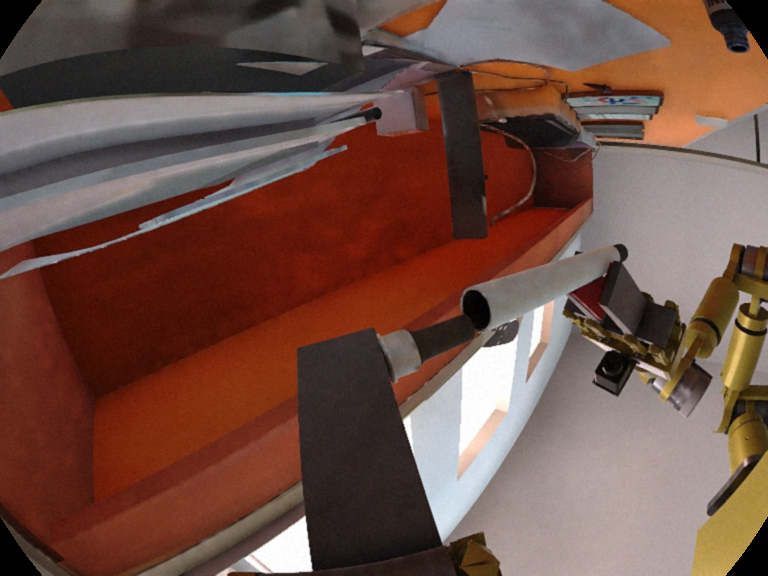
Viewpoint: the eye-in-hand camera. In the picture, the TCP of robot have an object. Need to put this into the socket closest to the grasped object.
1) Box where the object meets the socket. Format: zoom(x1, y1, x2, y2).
zoom(350, 240, 550, 440)
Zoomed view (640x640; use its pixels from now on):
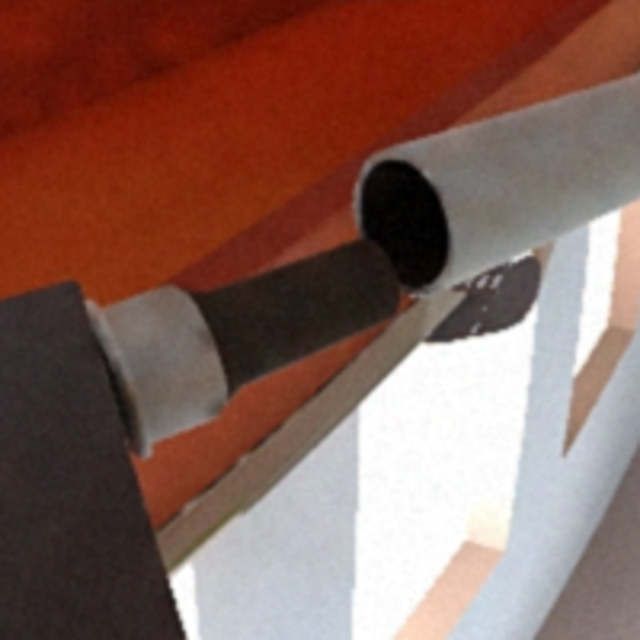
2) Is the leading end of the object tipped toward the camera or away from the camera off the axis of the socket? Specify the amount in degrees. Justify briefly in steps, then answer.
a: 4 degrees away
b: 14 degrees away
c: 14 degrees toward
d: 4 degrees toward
If it were straight, the object would be seen about 53° from end-on
It's seen about 67° from end-on
Its tail end leans 67 - 53 = 14° away from the camera, so its leading end points toward the camera
Final answer: c
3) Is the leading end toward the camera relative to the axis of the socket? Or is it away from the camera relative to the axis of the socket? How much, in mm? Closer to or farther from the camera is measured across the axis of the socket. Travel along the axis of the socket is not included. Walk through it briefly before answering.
Leading end at [380, 275], socket at [401, 224]
Gap along the axis ≈ 4.8 mm
Pushed straight in, it lands at [417, 261]
Its miss has a component of 1.6 px toward the camera
Scale that way ≈ 6.38 px/mm
Offset = 1.6 / 6.38 = 0.3 mm
Final answer: Toward, 0.3 mm
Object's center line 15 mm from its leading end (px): [238, 333]
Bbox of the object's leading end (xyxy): [358, 235, 404, 316]
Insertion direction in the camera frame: [0.89, -0.23, 0.40]
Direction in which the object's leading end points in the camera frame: [0.93, -0.31, 0.19]
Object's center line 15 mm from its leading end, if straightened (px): [251, 326]
